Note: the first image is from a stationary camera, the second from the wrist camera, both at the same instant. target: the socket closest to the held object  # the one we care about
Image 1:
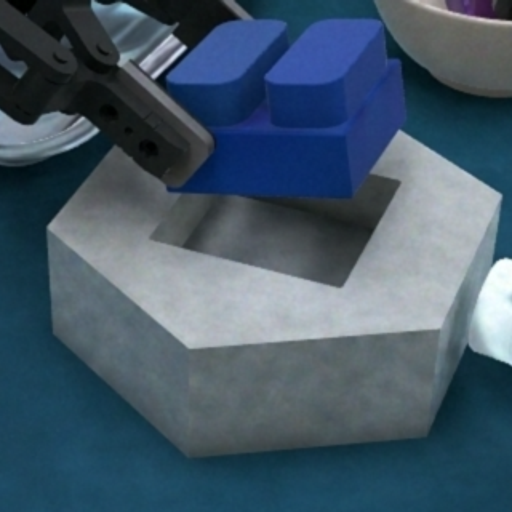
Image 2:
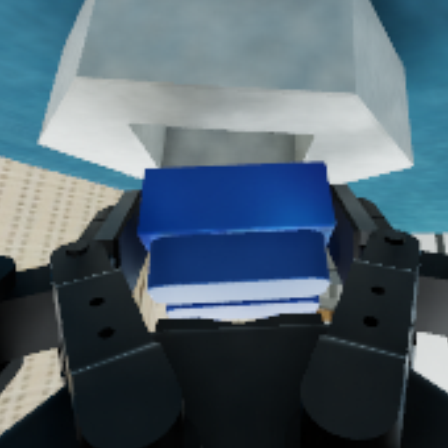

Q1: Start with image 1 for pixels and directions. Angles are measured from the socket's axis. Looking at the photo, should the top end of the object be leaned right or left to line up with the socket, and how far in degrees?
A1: Right, 9°

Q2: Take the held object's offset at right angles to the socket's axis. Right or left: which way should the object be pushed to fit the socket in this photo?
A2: It should be pushed to the left.

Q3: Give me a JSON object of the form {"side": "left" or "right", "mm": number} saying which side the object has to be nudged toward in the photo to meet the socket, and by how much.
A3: {"side": "left", "mm": 2.8}

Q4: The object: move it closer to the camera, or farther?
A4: Closer

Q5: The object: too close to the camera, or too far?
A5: Too far

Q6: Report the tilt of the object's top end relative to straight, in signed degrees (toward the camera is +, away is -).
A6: -9°

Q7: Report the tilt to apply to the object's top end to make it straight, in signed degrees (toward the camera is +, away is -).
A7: +9°

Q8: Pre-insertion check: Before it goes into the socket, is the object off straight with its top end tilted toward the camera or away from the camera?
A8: Its top end is tilted 9° away from the camera.
